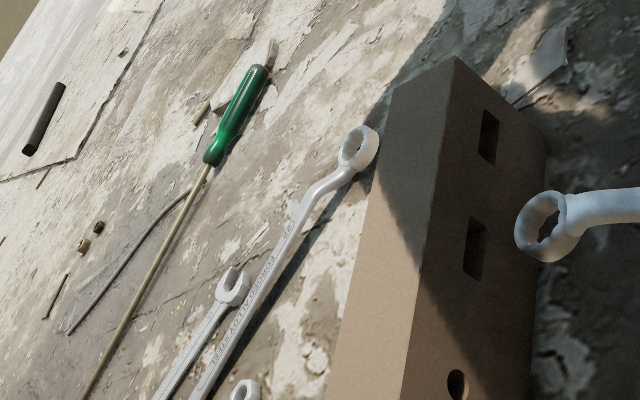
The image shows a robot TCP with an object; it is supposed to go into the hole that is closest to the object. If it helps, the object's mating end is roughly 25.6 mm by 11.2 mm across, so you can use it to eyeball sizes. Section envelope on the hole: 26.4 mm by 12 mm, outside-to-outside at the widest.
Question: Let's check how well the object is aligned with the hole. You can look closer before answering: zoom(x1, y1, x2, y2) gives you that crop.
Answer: zoom(400, 80, 640, 320)
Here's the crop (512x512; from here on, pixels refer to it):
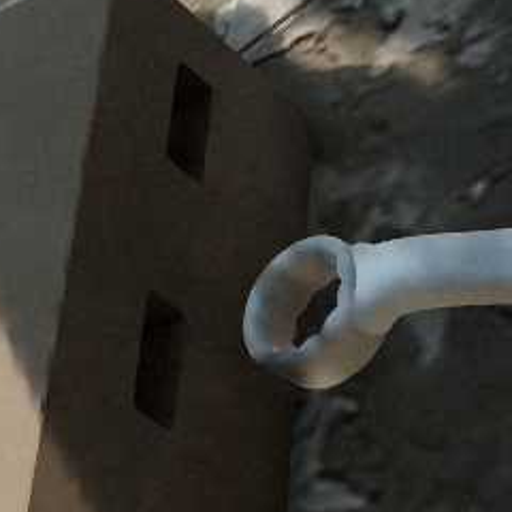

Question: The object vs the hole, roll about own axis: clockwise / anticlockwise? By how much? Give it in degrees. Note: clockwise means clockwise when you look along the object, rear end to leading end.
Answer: anticlockwise, 2°
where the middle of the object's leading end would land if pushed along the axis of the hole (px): [169, 363]
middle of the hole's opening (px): [160, 359]

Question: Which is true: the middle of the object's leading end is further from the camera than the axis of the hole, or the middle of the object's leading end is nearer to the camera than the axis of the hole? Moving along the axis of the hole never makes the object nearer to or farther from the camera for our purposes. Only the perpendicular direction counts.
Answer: further

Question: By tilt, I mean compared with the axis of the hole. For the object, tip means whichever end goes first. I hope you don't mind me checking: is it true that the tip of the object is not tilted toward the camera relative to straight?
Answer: Yes
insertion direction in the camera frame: [-0.64, 0.28, 0.72]
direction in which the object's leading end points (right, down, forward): [-0.56, 0.38, 0.73]

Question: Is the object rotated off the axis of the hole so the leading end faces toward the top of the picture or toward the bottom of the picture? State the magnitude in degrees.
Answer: down, 7°

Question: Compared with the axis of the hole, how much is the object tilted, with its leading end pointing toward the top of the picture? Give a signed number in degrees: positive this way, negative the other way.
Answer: -7
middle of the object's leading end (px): [260, 337]
